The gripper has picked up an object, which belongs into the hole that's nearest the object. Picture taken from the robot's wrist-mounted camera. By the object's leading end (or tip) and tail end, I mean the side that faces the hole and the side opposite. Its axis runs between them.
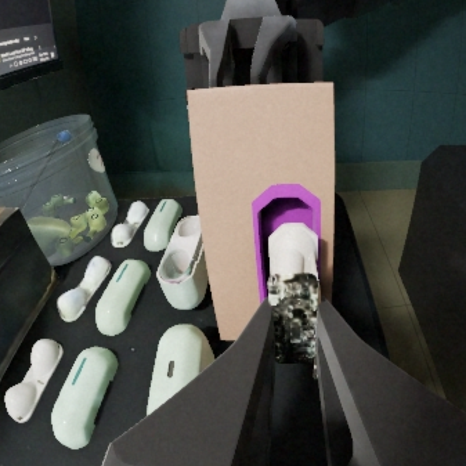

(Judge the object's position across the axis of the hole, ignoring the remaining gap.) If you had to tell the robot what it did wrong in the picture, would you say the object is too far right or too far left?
I'd say it's too far right.
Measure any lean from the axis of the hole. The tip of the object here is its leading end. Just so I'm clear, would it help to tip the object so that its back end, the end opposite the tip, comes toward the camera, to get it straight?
Yes
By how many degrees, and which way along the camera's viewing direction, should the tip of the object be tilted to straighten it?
5° away from the camera
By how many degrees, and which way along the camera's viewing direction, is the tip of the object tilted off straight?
5° toward the camera
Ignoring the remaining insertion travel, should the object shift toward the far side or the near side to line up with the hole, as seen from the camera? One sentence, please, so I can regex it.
It should shift toward the near side.
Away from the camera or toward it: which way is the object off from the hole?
away
